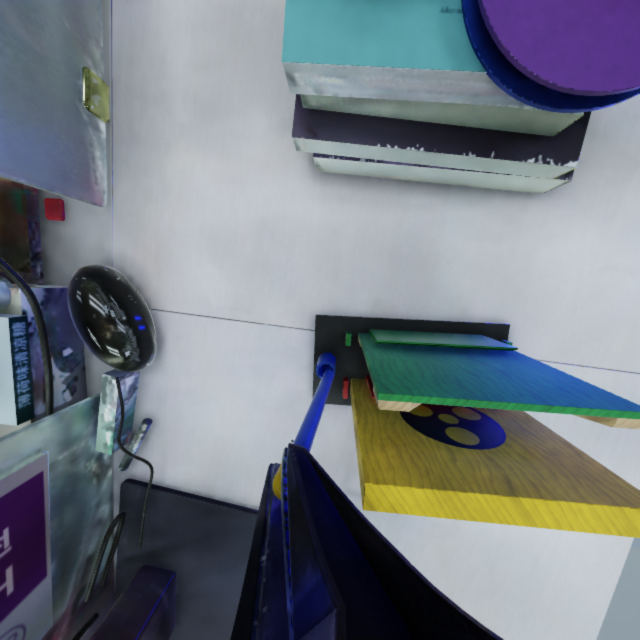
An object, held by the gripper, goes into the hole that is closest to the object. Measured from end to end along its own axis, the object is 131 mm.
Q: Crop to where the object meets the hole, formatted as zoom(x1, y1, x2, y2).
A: zoom(260, 320, 360, 420)
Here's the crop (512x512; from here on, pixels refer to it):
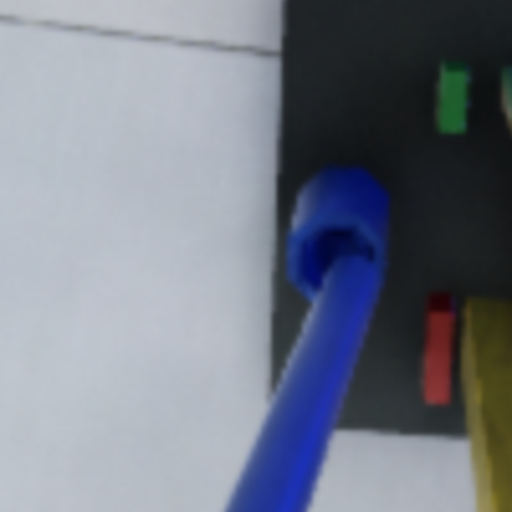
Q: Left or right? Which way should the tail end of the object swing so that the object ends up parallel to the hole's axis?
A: Right
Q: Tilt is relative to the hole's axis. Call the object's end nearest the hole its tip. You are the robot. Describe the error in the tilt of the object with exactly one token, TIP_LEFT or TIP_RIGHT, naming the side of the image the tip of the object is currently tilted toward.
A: TIP_RIGHT
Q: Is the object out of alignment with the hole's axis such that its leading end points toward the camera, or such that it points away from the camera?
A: Toward
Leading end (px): (356, 273)
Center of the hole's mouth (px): (336, 260)
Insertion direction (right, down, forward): [0.07, -0.14, 0.99]
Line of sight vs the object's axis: 23.0°
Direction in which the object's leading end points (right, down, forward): [0.18, -0.16, 0.97]
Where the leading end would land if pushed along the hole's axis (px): (357, 266)
